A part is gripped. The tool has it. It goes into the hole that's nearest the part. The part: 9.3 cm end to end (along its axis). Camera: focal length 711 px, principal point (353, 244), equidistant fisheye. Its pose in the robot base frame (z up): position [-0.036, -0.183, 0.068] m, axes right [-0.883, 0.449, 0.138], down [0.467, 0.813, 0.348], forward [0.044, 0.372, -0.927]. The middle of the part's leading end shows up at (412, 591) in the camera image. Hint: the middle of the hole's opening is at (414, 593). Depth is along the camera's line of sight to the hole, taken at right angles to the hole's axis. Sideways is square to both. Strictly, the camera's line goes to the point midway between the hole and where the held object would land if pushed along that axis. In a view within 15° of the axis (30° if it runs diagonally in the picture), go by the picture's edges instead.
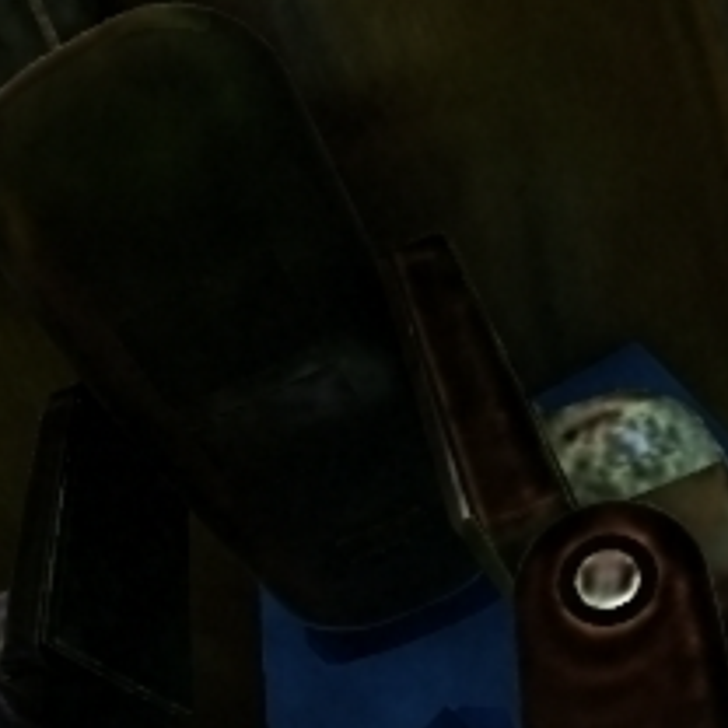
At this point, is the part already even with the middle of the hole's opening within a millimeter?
yes
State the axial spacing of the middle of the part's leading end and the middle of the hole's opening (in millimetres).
1 mm
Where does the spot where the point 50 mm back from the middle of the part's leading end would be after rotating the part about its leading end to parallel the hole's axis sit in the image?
(248, 365)
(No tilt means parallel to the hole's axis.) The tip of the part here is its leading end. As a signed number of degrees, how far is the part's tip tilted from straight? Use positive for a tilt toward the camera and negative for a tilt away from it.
-6°
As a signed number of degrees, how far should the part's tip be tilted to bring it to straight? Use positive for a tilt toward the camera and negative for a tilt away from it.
+6°
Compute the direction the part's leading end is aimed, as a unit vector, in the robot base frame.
[0.04, 0.99, -0.10]
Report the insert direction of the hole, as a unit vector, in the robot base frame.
[0.00, 1.00, 0.00]
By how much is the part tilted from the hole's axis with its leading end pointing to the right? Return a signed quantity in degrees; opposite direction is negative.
-1
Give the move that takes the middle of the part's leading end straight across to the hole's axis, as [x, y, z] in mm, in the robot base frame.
[0.0, 0.0, 0.0]
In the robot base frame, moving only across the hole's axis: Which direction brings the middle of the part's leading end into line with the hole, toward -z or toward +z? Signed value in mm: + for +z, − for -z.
0
